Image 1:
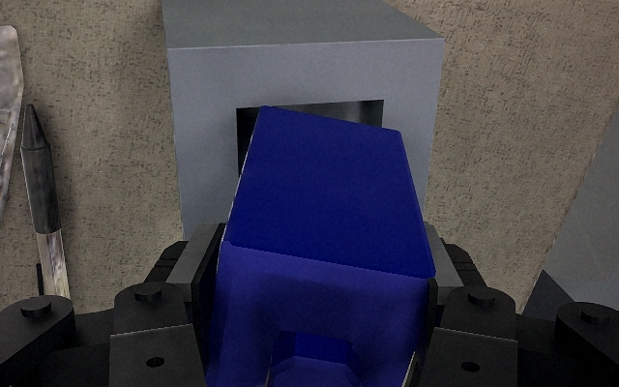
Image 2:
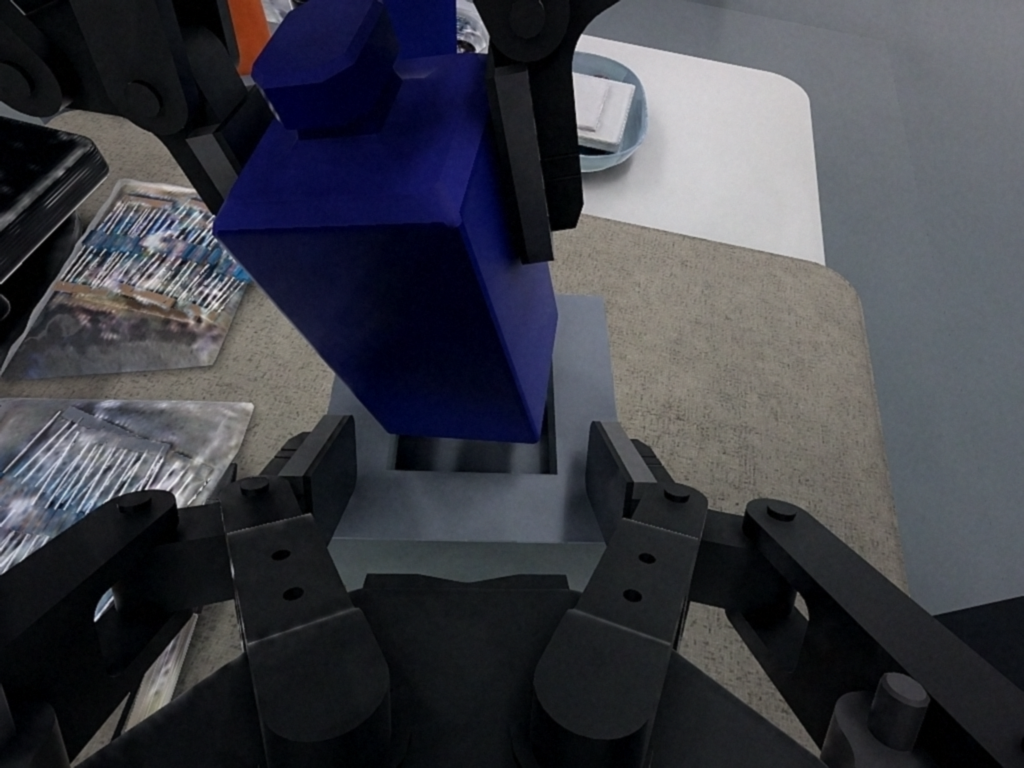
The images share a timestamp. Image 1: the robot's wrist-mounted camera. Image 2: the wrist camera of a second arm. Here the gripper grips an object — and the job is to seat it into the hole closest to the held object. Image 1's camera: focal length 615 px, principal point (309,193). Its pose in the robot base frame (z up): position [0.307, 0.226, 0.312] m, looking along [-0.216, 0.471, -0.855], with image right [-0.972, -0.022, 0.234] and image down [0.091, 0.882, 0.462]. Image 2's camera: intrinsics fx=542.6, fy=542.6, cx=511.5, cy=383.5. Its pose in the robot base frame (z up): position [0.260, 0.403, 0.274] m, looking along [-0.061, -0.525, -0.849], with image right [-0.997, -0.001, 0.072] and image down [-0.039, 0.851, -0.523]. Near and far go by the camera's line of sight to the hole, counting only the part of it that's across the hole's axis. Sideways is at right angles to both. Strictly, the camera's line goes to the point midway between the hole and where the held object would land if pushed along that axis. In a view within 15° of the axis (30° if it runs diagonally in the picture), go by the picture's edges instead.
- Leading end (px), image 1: (318,179)
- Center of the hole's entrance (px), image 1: (310,171)
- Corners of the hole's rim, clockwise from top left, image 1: (235,107), (384,98), (373,226), (240,240)
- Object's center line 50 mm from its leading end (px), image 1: (314,269)
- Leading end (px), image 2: (475,372)
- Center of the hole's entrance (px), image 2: (475,398)
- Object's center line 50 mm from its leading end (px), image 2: (418,250)
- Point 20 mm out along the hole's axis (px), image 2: (476,362)
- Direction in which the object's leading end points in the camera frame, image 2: [0.19, 0.51, 0.84]
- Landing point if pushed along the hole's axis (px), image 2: (475,391)
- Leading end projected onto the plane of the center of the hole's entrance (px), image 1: (309,165)
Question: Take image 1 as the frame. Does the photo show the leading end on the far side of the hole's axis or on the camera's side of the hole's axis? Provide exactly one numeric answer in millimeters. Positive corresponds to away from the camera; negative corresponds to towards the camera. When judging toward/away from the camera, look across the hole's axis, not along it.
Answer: -2.3
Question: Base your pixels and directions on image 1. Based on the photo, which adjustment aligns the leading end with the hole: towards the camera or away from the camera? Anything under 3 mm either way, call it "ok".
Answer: ok
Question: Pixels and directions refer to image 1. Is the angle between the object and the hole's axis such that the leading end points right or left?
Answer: Right
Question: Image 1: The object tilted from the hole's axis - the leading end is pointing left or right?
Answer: Right
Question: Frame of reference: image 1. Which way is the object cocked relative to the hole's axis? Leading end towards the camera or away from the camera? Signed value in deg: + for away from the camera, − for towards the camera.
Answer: 7
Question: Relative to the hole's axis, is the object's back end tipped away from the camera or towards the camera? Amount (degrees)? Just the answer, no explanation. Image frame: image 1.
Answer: Towards, 7°
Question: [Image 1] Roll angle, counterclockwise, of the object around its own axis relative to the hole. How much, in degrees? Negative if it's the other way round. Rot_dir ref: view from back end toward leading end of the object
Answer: -9
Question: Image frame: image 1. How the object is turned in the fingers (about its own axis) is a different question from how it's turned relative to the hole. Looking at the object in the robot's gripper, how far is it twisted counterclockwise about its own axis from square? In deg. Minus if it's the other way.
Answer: -11
